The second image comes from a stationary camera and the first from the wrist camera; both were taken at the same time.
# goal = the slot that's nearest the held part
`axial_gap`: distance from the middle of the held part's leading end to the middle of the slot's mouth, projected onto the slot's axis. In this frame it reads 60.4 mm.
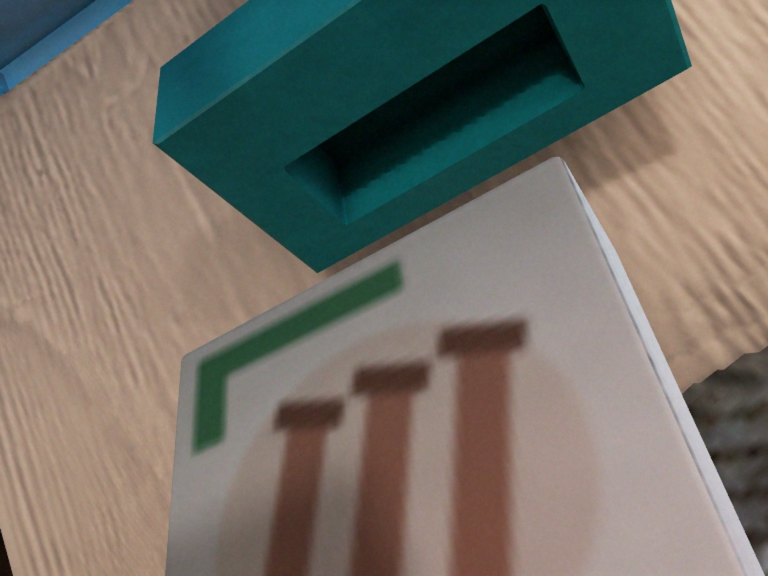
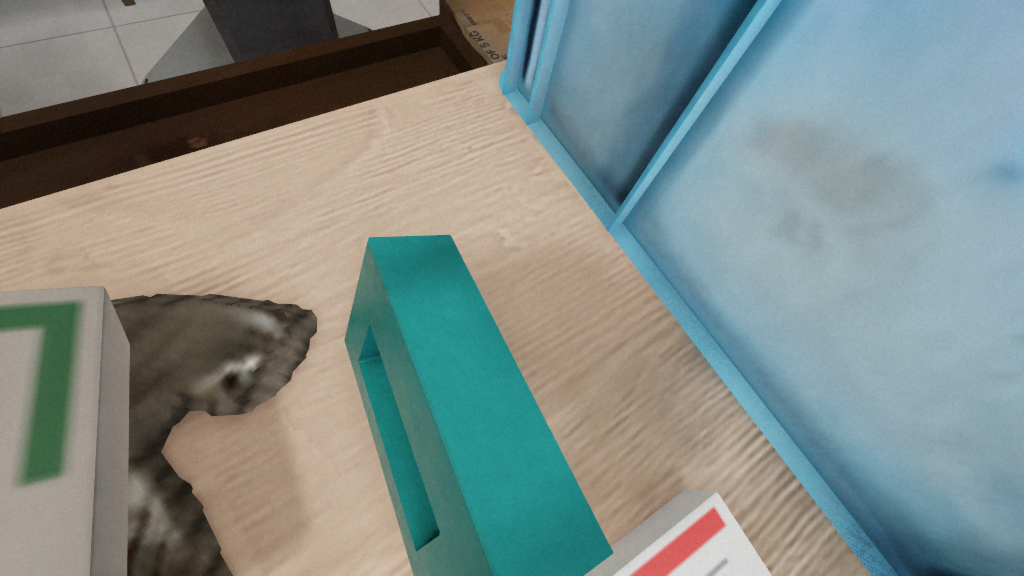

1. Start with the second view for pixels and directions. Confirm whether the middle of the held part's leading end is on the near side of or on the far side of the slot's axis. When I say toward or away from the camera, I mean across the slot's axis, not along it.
Near side
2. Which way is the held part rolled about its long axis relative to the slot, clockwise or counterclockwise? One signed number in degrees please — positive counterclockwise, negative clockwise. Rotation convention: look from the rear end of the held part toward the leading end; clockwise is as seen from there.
0
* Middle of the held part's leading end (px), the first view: (391, 303)
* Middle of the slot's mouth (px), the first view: (431, 128)
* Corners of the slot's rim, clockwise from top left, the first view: (281, 168), (544, 1), (586, 88), (345, 226)
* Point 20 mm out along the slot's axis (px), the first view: (448, 187)
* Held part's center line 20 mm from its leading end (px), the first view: (411, 415)
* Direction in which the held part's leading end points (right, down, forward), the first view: [-0.14, -0.77, 0.62]
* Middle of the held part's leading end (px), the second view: (115, 446)
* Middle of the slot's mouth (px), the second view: (391, 431)
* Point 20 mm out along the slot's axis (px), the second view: (325, 453)
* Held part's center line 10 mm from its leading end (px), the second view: (43, 463)
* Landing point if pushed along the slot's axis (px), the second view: (399, 377)
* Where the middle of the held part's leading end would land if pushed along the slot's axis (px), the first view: (348, 80)
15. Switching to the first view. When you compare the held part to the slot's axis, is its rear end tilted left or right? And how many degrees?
0 deg
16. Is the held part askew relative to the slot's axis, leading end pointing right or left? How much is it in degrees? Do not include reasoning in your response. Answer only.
0 deg
